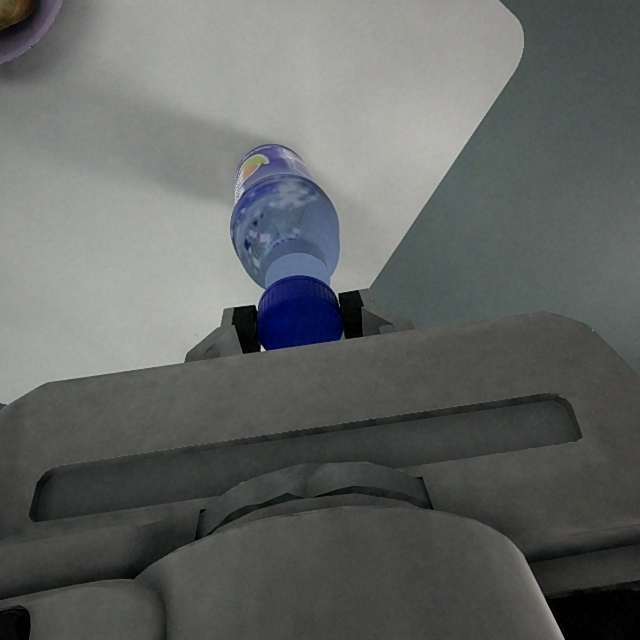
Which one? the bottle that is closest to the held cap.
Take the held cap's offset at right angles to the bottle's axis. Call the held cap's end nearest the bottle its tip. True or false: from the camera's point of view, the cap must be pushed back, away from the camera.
False
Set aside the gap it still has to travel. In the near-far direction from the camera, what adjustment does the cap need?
Move it nearer the camera.
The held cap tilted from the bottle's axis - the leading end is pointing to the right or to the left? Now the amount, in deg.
Right, 3°
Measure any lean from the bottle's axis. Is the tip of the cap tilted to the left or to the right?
The tip is tilted to the right.
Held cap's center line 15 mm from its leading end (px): (300, 328)
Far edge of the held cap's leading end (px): (306, 341)
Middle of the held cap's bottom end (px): (298, 310)
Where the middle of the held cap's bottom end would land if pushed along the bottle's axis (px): (295, 293)
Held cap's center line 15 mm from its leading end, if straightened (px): (302, 328)
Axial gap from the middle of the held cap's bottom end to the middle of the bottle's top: 1.72 cm
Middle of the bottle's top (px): (298, 282)
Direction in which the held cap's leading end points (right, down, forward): [-0.11, -0.57, 0.81]
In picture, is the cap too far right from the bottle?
No
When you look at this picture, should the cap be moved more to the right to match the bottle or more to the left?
right
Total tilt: 3°
